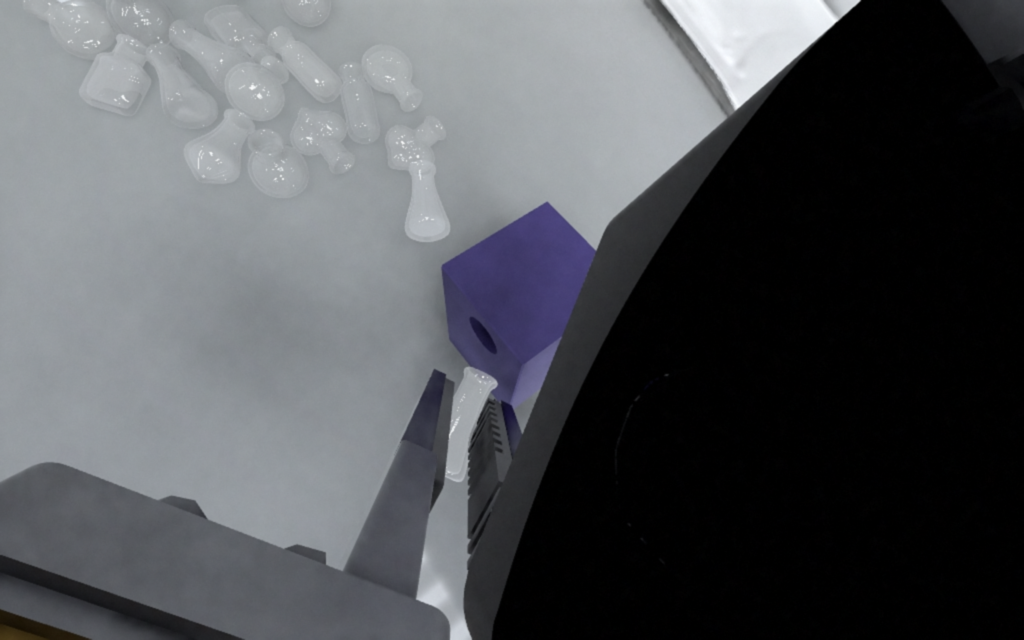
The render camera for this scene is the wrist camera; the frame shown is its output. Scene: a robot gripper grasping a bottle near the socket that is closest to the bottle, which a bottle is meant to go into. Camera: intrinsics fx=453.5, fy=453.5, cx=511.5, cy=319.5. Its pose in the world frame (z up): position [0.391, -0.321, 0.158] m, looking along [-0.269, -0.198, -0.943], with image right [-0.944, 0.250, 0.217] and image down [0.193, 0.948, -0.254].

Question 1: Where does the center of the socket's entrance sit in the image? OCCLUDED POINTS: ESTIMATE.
[482, 335]
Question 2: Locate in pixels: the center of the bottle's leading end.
[482, 374]
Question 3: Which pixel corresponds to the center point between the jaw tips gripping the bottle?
[463, 407]
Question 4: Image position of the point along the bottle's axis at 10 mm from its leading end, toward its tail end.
[465, 407]
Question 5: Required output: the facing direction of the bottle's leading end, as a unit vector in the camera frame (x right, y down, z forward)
[0.42, -0.83, 0.37]
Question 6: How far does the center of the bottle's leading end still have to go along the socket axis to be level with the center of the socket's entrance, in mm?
4.6 mm
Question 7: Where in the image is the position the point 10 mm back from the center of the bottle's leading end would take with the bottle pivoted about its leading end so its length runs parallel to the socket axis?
[452, 396]
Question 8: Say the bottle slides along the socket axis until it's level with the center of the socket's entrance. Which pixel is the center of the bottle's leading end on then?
[495, 365]
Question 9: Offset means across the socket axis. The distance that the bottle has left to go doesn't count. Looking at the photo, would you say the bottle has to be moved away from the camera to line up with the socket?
No
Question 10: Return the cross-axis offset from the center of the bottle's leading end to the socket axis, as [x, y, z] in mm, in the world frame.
[3.1, -7.6, 8.8]
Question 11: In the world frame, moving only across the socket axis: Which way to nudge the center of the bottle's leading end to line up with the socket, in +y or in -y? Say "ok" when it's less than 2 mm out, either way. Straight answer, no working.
-y
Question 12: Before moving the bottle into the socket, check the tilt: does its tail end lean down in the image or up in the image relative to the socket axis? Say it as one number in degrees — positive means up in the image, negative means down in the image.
-26.5
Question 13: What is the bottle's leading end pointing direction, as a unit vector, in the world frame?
[-0.65, -0.75, -0.05]
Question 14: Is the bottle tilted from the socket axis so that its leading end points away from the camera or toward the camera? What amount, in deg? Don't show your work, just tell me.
away, 4.6 degrees
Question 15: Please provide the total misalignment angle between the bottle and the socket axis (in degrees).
26.9 degrees
